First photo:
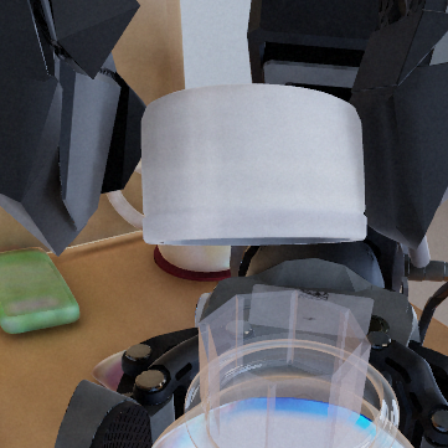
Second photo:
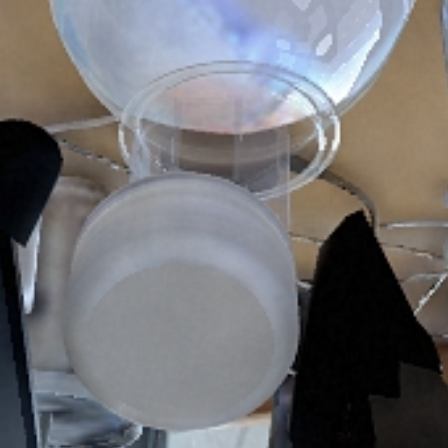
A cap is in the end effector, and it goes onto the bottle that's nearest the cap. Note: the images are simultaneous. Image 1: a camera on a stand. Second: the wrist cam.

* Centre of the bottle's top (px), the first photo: [284, 333]
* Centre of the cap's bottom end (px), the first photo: [257, 241]
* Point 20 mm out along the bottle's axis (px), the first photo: [292, 201]
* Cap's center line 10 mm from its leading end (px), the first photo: [254, 167]
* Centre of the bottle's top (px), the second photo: [209, 222]
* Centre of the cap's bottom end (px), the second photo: [183, 271]
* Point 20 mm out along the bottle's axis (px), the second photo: [205, 346]
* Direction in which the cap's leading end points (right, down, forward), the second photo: [0.04, -0.55, 0.84]
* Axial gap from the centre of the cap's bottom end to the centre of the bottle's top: 12 mm
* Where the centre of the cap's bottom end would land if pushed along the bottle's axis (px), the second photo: [186, 199]
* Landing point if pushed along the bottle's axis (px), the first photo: [255, 312]
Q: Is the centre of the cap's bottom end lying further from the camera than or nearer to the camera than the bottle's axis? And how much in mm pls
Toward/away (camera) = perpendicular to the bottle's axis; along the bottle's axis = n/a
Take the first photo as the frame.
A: Further, 5 mm
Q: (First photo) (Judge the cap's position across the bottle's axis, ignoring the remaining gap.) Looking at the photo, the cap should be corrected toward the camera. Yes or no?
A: Yes
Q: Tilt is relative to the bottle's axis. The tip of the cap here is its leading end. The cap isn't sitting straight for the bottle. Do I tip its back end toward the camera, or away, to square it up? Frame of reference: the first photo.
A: Toward
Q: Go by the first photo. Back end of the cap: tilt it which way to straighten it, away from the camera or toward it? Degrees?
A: Toward the camera, 29.0°
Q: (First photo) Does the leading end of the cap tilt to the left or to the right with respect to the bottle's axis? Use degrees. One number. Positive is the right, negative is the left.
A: 4.4
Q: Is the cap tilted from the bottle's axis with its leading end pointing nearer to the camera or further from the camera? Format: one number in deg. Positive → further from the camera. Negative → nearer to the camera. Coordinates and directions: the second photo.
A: 29.3
